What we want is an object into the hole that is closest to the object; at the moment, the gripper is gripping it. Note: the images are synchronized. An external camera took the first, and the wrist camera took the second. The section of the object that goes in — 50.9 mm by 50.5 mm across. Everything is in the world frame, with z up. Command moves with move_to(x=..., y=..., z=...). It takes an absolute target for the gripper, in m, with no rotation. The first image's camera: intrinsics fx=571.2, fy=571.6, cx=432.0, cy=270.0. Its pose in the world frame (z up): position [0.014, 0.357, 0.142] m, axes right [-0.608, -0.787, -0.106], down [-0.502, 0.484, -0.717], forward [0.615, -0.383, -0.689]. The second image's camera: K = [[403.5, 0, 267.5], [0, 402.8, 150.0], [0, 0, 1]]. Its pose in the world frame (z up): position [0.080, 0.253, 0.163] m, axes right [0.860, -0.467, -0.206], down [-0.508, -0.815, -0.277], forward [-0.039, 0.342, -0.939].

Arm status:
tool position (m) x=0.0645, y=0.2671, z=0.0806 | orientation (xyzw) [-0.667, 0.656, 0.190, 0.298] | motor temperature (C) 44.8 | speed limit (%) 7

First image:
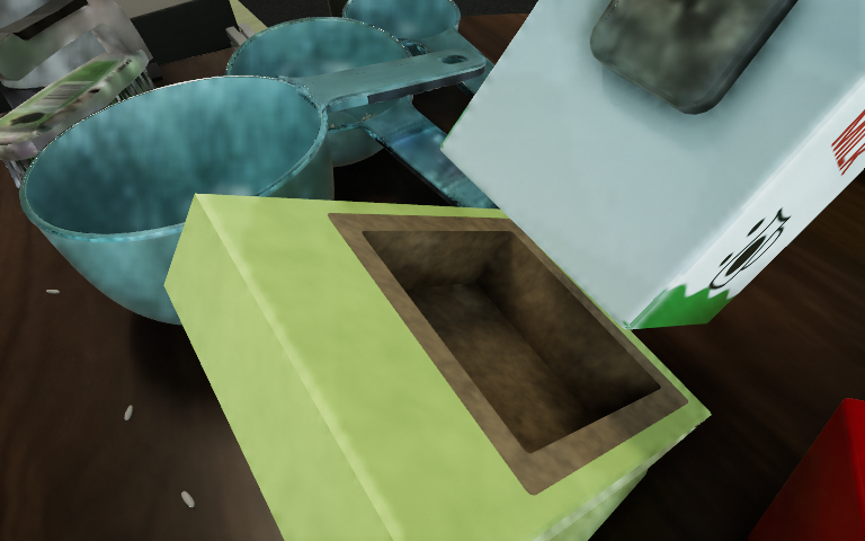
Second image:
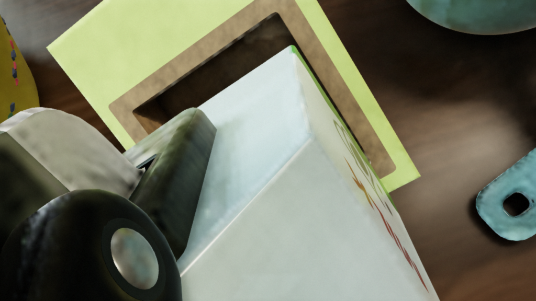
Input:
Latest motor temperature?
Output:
44.8 C
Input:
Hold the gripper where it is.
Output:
move_to(x=0.0645, y=0.2671, z=0.0806)
